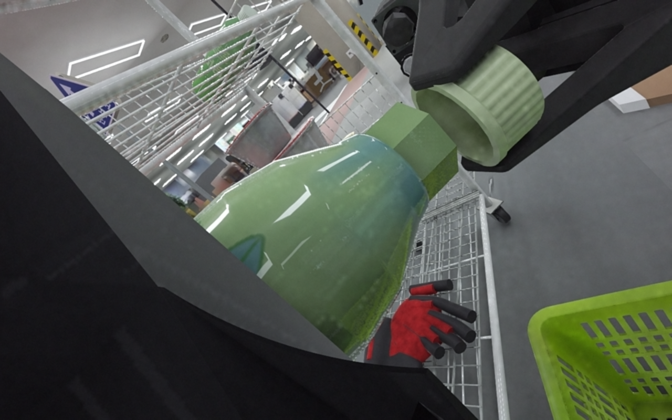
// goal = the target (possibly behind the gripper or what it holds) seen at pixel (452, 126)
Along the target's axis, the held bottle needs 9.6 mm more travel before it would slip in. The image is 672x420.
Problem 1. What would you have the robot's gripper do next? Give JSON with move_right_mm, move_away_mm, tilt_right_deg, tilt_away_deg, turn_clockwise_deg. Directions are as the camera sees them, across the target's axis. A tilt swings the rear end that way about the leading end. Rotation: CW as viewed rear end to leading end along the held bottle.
{"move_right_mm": 3.5, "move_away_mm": 2.0, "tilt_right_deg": 0, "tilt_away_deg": 13, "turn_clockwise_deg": 0}

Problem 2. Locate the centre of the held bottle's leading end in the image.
(420,141)

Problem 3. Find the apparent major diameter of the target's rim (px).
100 px

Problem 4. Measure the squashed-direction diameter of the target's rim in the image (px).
36 px

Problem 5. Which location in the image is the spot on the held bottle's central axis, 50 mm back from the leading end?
(293,268)

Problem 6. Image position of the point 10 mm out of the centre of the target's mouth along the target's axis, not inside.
(426,151)

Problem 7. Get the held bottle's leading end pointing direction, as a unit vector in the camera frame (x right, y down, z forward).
[0.71, -0.70, 0.11]

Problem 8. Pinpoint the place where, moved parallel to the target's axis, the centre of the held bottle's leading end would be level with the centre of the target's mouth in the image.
(445,115)

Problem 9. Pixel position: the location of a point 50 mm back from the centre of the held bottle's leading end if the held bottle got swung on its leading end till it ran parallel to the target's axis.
(301,263)
